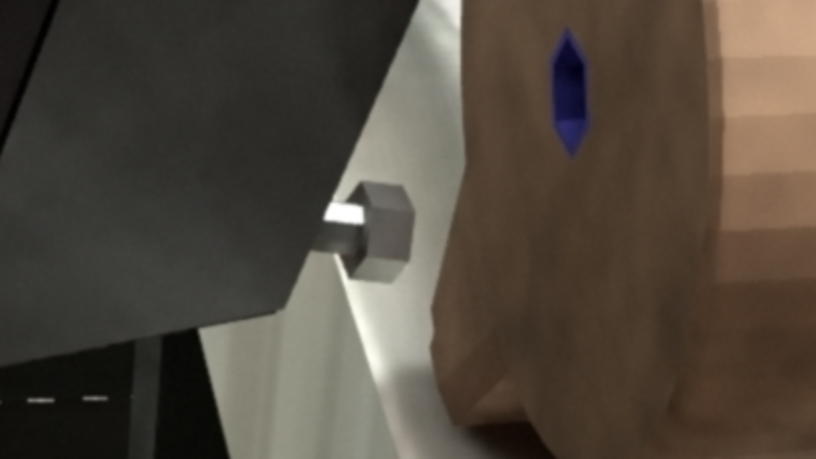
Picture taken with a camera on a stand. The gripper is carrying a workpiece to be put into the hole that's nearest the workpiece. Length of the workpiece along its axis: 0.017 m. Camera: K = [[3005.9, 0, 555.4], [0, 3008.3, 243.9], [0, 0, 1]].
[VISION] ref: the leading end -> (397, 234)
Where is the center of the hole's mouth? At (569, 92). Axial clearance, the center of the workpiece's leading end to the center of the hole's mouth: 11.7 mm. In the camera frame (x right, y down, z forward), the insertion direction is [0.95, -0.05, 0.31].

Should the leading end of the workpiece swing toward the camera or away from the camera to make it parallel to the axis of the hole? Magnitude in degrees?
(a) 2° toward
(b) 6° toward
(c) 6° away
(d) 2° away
b

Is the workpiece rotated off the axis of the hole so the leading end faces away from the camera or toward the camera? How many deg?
6° away

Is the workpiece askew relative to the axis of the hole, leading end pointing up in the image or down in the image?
down

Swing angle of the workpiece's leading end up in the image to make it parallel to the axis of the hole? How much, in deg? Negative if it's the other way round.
9

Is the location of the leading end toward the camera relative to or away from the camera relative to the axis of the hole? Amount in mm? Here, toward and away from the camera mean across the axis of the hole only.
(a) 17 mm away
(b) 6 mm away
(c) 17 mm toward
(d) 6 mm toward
d

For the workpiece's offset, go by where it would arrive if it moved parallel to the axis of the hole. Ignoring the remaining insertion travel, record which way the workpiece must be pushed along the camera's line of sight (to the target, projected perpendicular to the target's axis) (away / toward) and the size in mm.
Away, 6 mm

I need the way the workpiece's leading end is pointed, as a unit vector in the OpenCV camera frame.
[0.91, 0.11, 0.40]

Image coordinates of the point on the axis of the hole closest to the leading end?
(363, 100)

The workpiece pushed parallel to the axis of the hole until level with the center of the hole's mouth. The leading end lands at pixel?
(609, 223)
